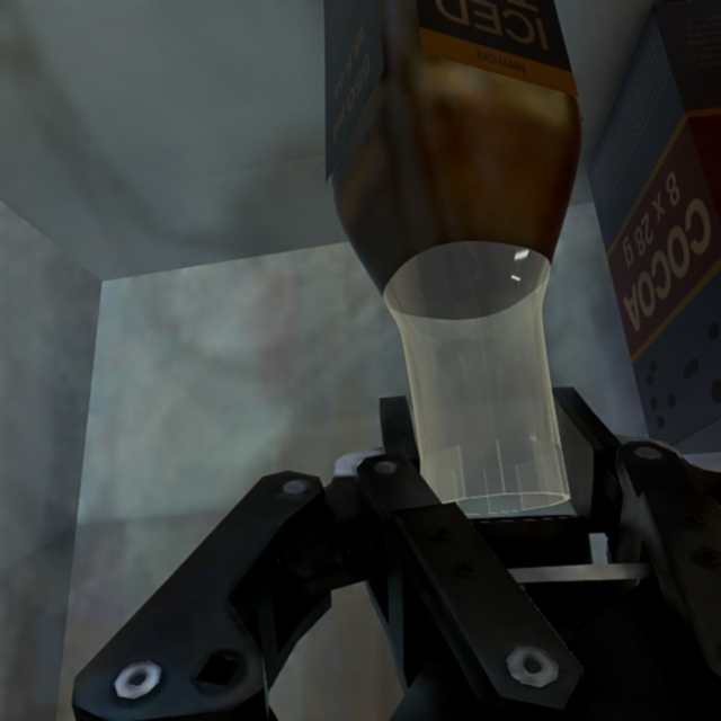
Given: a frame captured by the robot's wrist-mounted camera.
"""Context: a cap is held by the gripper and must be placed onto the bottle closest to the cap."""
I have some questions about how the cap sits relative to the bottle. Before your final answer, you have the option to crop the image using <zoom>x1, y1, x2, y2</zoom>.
<zoom>340, 420, 620, 700</zoom>
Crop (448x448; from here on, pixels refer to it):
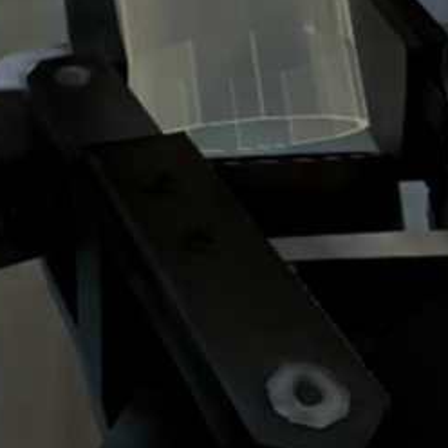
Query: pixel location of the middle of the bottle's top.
(250, 136)
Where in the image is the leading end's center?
(250, 157)
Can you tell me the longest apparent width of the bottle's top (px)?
236
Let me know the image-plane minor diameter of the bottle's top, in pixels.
29
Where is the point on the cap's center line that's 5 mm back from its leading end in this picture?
(253, 192)
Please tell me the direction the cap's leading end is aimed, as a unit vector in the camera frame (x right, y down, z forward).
[-0.05, -0.97, 0.23]
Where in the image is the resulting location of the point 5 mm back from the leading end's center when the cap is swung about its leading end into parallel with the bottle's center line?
(254, 192)
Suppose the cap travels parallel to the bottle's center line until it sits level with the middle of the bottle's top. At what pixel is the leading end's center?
(247, 134)
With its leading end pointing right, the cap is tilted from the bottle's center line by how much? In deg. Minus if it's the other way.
2
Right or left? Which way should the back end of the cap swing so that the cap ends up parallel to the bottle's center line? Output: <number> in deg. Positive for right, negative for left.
2
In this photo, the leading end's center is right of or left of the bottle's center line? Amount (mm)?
0 mm
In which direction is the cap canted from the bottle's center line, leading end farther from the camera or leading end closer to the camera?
Closer
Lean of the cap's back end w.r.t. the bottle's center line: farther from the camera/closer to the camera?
Farther
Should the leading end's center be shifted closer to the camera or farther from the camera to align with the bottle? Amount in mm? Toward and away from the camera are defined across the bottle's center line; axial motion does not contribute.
Can't tell exactly from this view: somewhere between 1 mm farther and 10 mm farther. I'd look again from closer, or from another side.
